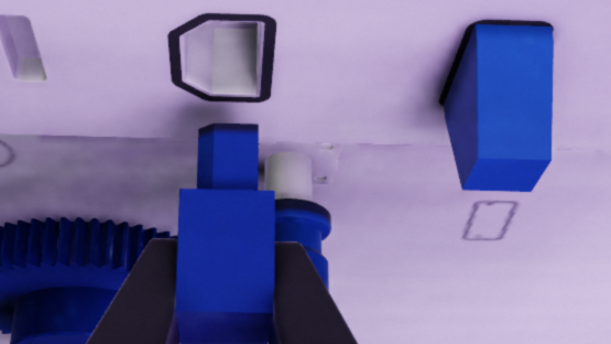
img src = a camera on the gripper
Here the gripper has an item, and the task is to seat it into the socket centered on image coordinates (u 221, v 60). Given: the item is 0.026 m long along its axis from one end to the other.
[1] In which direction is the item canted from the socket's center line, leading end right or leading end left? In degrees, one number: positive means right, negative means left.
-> -1
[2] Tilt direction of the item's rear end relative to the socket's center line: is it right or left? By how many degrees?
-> 1° right
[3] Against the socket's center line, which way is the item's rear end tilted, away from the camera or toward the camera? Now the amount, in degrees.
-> 5° away
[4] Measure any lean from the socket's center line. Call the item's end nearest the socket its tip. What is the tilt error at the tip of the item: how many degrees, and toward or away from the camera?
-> 5° toward the camera
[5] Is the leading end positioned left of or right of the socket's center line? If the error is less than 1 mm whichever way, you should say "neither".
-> Right
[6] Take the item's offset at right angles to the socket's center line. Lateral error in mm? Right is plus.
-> 1 mm
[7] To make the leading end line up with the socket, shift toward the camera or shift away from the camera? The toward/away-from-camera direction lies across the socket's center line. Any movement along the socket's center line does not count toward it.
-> Toward
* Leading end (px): [227, 146]
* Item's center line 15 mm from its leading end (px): [225, 249]
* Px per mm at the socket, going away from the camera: 3.9
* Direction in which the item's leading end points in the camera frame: [0.02, -0.92, 0.38]
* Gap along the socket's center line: 8 mm
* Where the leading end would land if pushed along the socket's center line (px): [229, 95]
